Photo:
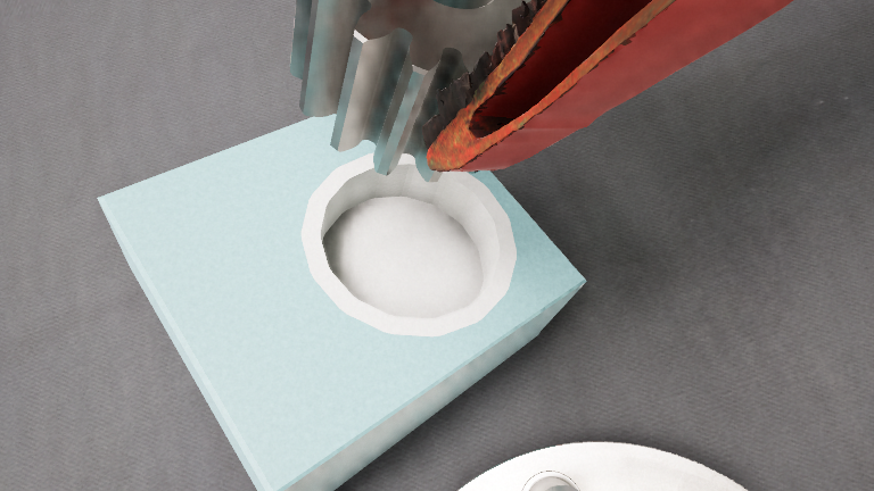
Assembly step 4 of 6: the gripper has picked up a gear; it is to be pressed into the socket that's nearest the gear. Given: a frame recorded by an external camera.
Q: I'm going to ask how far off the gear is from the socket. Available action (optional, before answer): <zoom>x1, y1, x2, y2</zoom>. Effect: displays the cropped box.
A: <zoom>150, 0, 630, 480</zoom>
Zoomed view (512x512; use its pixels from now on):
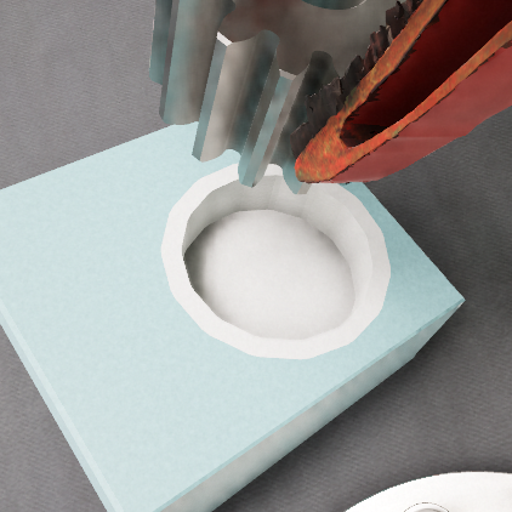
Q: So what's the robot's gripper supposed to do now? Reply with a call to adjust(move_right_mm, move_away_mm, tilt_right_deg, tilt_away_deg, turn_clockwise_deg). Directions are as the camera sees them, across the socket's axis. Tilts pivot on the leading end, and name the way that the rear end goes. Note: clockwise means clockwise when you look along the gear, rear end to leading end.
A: adjust(9.4, -0.8, -5, 4, 0)
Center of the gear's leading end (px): (276, 89)
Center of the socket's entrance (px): (279, 251)
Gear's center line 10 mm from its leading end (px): (291, 47)
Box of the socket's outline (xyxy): [182, 175, 372, 340]
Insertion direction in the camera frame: [-0.21, 0.51, 0.84]
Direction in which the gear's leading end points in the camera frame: [-0.28, 0.43, 0.86]
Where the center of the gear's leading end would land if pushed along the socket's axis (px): (241, 237)
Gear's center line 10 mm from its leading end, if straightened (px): (287, 42)
